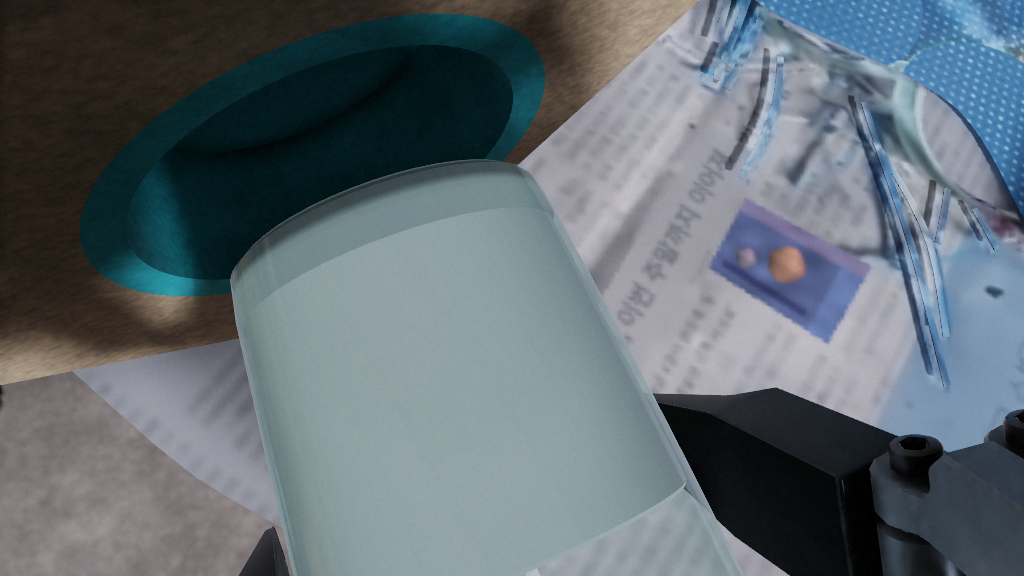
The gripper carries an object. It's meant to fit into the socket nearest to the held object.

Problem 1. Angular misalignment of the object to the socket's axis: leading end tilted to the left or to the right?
right
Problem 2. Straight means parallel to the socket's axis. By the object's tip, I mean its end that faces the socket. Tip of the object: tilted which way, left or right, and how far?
5° to the right
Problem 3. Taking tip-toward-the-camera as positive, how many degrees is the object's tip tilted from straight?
3 degrees
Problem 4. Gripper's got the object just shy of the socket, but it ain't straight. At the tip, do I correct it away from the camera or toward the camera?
Away
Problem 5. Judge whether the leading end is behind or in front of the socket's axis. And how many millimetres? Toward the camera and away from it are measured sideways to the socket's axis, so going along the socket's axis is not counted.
8.8 mm behind
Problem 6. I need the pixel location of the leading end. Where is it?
x=387, y=231
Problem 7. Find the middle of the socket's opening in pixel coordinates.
x=335, y=178
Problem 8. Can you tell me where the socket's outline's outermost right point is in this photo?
x=513, y=98
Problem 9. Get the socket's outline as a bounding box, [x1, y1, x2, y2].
[127, 44, 512, 279]
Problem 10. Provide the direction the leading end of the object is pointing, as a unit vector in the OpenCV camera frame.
[-0.36, -0.91, 0.18]
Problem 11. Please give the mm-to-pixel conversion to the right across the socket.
6.3
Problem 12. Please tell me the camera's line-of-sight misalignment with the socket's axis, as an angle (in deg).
65
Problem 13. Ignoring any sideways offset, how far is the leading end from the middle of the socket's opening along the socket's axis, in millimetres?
8.4 mm
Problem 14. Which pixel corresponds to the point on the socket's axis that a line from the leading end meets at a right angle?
x=356, y=223
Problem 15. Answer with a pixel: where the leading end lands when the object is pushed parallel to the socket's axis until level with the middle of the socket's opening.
x=366, y=189
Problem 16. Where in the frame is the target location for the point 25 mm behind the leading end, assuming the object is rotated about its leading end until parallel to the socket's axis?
x=451, y=362
